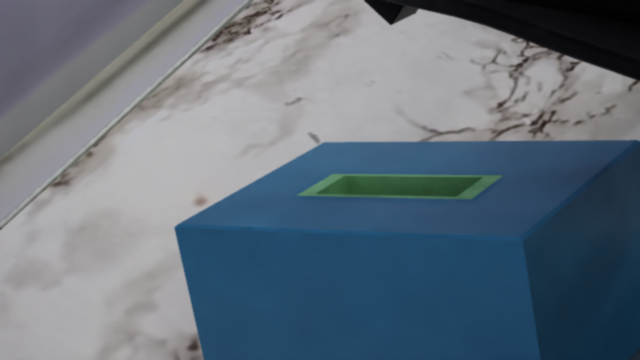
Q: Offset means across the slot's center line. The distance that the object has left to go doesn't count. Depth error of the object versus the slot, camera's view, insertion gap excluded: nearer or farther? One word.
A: nearer
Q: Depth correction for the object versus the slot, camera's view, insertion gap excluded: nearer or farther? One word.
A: farther
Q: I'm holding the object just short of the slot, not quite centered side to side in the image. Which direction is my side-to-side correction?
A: Leftward.
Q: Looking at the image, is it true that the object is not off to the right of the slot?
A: No
